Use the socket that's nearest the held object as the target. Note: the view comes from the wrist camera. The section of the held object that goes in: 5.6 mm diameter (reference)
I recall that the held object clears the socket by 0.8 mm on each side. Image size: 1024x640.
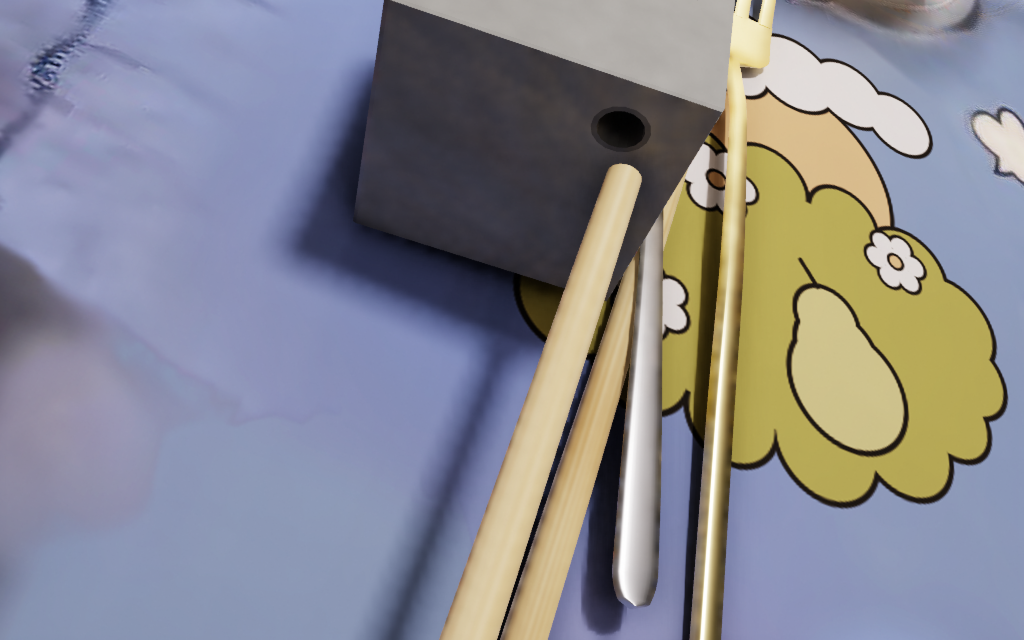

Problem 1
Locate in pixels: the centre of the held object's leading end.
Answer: [625, 173]
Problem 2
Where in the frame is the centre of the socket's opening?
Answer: [620, 129]
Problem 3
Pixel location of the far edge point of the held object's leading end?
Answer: [623, 185]
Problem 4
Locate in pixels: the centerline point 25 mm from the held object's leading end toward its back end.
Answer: [581, 302]
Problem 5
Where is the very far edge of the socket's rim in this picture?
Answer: [617, 147]
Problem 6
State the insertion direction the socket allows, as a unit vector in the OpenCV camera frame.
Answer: [0.20, -0.81, 0.55]
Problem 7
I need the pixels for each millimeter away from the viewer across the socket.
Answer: 5.0
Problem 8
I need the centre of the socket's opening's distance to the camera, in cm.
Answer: 13.5 cm
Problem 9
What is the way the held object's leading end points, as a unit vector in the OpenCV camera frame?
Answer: [0.31, -0.79, 0.53]
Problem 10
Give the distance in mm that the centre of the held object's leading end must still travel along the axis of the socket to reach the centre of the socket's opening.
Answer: 3.7 mm
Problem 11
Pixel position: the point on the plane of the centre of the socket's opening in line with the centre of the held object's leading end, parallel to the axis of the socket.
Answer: [628, 156]
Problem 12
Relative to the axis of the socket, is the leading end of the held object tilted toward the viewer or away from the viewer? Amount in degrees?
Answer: 0°
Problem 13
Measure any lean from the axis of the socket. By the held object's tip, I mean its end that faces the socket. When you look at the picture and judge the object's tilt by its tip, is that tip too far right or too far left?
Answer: The tip is too far right.
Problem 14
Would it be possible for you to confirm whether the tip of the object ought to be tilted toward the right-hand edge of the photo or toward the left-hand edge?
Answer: It ought to be tilted toward the left-hand edge.
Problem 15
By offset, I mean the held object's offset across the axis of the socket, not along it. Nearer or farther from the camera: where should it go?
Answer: nearer
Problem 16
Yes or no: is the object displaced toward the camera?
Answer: No
